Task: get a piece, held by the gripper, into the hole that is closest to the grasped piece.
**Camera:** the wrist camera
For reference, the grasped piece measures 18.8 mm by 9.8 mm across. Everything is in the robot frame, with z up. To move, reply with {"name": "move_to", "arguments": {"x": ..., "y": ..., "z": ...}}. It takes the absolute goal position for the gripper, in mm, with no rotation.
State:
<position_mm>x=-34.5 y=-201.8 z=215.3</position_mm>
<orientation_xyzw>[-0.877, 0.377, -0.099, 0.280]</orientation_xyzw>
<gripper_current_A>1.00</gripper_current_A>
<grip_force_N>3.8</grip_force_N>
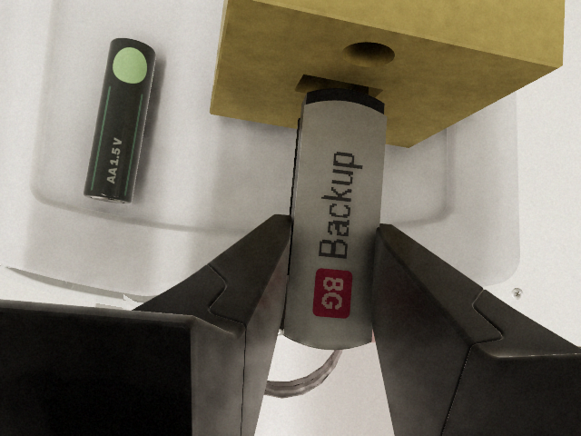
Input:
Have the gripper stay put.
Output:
{"name": "move_to", "arguments": {"x": -34.5, "y": -201.8, "z": 215.3}}
